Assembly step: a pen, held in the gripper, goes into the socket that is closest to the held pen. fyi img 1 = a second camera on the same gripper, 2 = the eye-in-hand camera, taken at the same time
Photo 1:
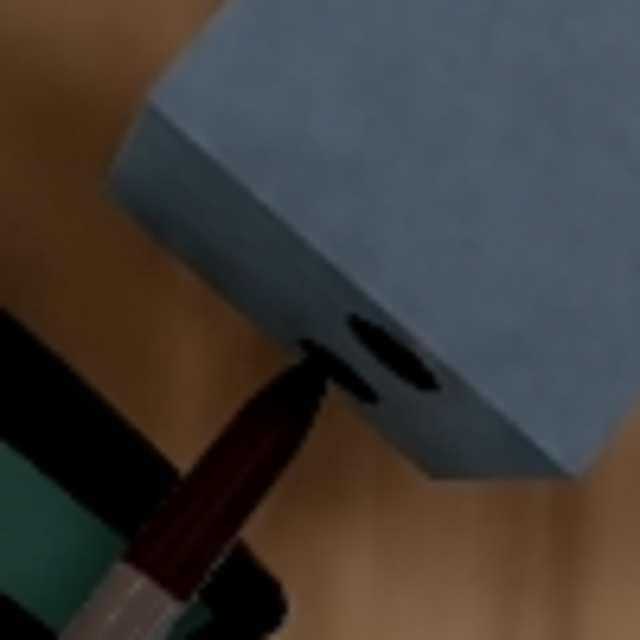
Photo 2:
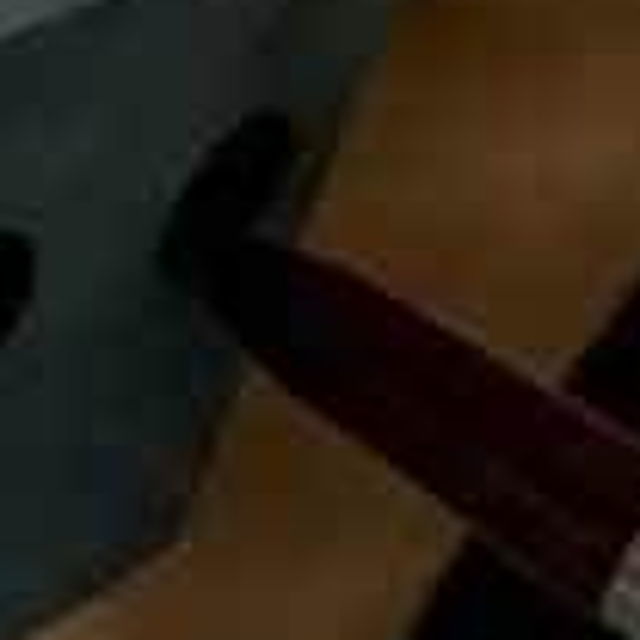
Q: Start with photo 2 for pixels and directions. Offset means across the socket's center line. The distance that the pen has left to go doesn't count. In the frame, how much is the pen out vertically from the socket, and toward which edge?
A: 3.6 mm, toward the bottom edge
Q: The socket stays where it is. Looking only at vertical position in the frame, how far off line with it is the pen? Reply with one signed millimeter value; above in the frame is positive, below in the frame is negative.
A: -3.6 mm
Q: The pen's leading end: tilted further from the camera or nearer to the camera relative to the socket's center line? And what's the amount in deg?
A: 3° further
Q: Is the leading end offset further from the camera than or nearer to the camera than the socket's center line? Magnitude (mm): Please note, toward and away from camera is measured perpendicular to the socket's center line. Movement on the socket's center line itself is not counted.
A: 0.3 mm nearer
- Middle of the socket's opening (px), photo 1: [338, 371]
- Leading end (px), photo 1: [321, 360]
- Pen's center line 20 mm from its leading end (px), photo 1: [223, 489]
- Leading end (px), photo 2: [200, 250]
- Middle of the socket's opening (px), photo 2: [225, 196]
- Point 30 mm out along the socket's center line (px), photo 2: [617, 461]
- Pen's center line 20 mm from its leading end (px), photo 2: [456, 421]
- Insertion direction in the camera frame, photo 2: [-0.81, -0.54, 0.22]
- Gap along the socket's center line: 0.8 mm
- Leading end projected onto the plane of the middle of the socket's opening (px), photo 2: [190, 243]
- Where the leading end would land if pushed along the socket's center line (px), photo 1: [325, 355]
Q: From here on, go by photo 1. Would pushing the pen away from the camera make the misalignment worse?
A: No
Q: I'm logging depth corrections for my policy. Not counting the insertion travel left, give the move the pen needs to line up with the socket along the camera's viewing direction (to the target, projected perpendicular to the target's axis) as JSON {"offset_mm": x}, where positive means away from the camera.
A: {"offset_mm": 2.6}
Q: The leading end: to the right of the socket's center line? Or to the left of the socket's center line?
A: Left
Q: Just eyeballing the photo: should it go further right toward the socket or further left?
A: It should go further right.
